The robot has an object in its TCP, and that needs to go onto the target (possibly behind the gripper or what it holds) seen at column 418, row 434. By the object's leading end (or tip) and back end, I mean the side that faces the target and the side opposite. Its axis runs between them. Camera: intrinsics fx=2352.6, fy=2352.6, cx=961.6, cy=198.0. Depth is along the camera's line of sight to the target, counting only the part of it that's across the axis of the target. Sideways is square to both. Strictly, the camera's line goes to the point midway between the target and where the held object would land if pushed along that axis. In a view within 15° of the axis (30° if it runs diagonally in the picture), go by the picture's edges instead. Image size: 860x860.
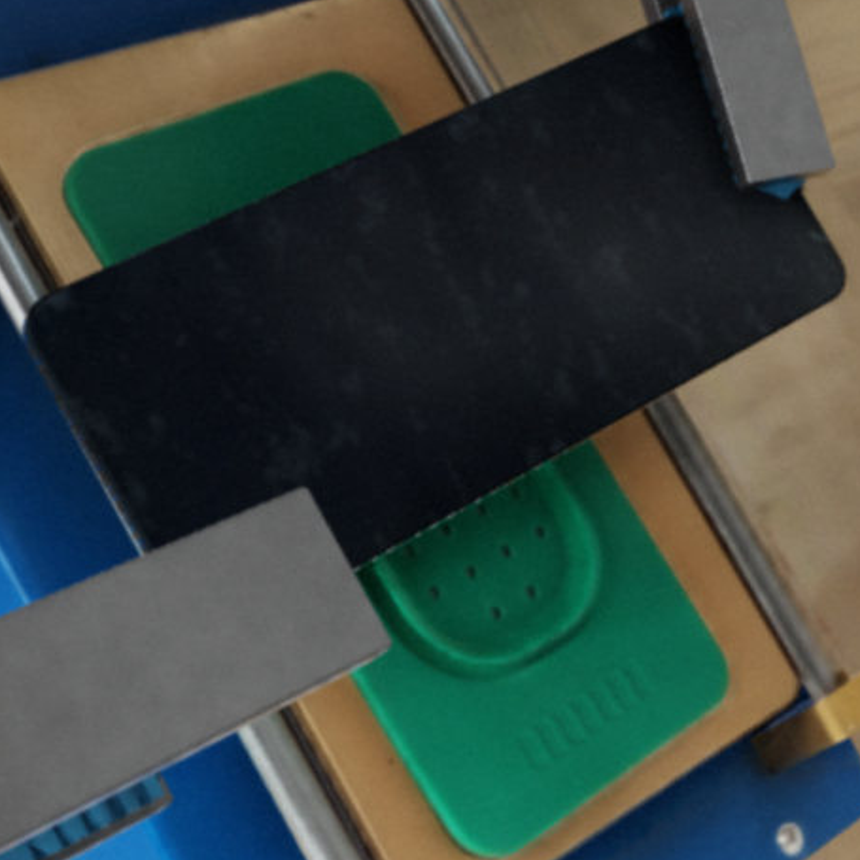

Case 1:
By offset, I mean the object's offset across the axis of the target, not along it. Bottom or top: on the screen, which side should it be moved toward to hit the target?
bottom
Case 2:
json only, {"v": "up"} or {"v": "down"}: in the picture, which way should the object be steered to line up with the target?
{"v": "down"}
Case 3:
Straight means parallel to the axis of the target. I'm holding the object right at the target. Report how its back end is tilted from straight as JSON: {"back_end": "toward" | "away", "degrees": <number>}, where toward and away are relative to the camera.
{"back_end": "toward", "degrees": 15}
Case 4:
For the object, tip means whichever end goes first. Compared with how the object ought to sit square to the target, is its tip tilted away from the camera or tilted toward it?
Away from the camera
